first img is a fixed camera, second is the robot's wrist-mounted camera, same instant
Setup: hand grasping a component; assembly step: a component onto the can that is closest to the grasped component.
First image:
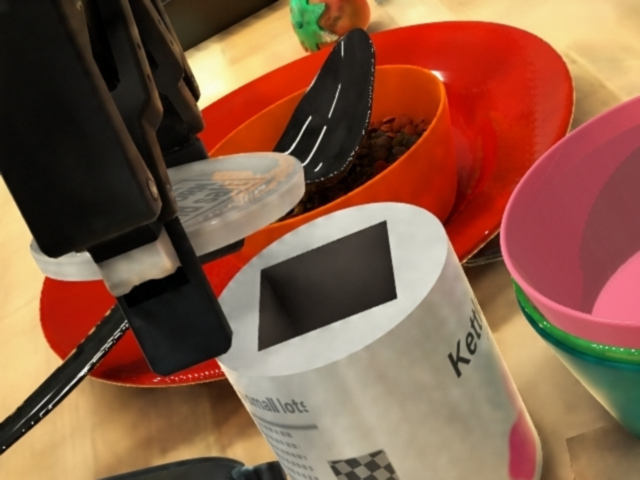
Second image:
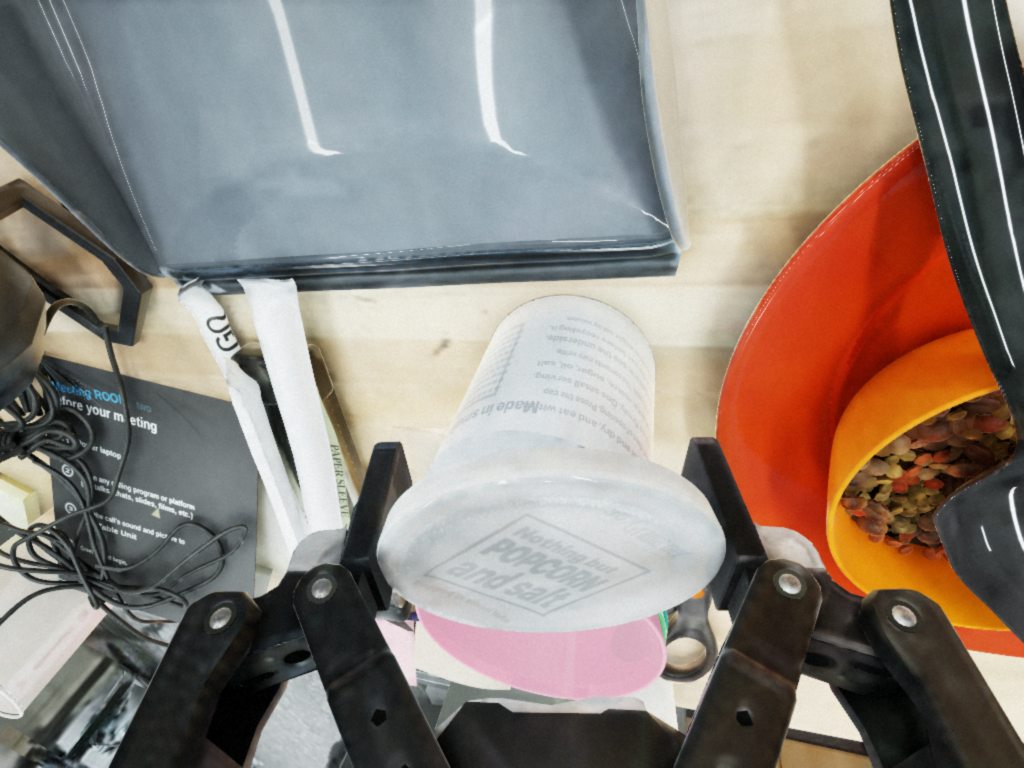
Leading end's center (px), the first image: (173, 224)
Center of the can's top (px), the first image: (324, 283)
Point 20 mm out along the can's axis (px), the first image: (294, 228)
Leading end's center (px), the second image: (547, 543)
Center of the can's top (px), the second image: (532, 518)
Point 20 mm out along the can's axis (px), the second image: (518, 571)
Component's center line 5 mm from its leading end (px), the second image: (548, 563)
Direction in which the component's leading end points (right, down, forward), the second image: [0.00, -0.73, 0.69]
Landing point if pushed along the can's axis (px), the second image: (567, 452)
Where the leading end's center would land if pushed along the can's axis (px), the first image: (224, 307)

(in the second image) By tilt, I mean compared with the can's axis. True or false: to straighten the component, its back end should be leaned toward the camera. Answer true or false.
true

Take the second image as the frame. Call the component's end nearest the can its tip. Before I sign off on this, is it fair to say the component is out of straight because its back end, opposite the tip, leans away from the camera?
Yes

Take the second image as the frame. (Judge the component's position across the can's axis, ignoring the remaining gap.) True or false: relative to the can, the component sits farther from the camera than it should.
False

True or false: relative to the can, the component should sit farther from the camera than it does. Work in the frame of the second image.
True

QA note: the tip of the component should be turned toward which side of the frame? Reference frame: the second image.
Right

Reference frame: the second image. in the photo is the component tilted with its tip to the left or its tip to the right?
left
